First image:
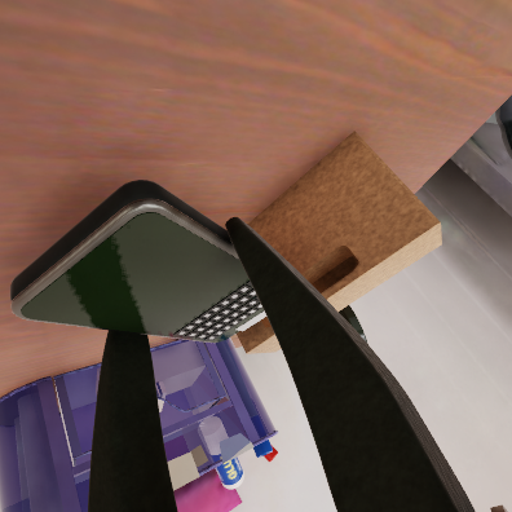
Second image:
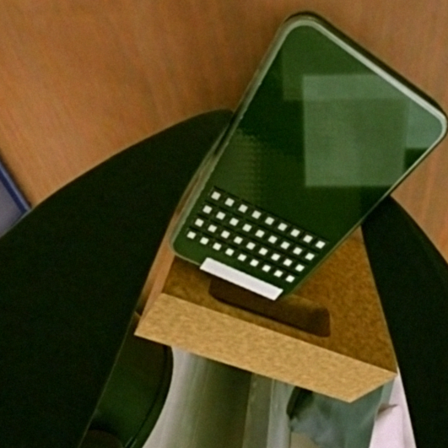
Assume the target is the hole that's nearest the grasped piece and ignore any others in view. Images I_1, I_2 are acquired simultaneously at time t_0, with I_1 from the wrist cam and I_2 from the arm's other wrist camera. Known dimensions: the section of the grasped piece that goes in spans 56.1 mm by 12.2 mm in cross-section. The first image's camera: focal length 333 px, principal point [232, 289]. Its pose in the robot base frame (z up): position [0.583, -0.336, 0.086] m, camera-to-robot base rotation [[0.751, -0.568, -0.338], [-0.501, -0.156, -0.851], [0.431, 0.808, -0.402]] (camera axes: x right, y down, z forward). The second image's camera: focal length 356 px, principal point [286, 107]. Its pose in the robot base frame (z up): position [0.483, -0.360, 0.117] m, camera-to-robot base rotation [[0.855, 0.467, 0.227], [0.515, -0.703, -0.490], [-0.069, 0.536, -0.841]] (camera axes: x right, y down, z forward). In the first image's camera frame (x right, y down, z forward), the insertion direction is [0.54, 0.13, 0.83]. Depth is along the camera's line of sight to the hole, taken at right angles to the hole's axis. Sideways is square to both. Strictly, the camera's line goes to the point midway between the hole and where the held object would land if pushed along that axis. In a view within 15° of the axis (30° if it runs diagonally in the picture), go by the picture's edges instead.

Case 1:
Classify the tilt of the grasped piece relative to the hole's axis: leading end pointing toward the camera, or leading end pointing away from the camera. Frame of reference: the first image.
toward

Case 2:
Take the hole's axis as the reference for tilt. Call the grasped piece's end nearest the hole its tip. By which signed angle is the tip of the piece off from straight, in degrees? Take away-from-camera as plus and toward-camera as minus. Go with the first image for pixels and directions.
-4.8°

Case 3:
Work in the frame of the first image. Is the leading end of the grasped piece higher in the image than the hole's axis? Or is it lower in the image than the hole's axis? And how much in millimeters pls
17.2 mm lower

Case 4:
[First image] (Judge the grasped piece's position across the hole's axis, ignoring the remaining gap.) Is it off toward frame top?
No

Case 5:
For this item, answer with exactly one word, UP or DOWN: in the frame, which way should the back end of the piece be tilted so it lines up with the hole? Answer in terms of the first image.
DOWN

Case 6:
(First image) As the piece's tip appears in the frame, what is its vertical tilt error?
Tip tilted down

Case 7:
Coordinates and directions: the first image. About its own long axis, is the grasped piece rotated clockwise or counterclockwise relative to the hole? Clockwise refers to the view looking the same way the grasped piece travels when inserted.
clockwise

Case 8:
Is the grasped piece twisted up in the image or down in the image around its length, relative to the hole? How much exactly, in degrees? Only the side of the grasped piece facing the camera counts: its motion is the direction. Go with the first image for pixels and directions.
2.9 degrees down

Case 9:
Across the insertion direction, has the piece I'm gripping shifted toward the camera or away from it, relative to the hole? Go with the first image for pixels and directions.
It has shifted away from the camera.

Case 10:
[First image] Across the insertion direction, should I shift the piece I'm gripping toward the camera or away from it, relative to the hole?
I should shift it toward the camera.

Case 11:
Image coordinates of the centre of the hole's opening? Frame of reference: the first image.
[303, 288]

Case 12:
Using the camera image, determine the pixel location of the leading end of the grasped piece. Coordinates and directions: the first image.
[257, 311]

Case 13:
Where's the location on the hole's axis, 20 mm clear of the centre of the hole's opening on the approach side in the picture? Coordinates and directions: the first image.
[288, 282]

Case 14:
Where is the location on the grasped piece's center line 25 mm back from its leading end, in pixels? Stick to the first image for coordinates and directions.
[228, 302]

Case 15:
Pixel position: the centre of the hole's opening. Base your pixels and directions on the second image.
[272, 302]

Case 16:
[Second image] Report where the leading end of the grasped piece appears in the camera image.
[228, 269]

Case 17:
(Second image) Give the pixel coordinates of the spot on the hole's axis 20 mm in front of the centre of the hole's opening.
[295, 280]

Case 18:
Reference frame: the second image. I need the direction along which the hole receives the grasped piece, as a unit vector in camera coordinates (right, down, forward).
[-0.47, 0.72, 0.50]

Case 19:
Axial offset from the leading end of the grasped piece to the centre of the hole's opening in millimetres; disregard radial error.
8.8 mm

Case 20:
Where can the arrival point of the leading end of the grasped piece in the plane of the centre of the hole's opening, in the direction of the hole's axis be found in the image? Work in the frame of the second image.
[220, 279]

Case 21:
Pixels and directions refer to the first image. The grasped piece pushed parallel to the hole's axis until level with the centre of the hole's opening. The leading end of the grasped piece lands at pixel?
[264, 312]

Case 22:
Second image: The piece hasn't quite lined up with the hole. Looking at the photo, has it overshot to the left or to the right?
It has overshot to the left.
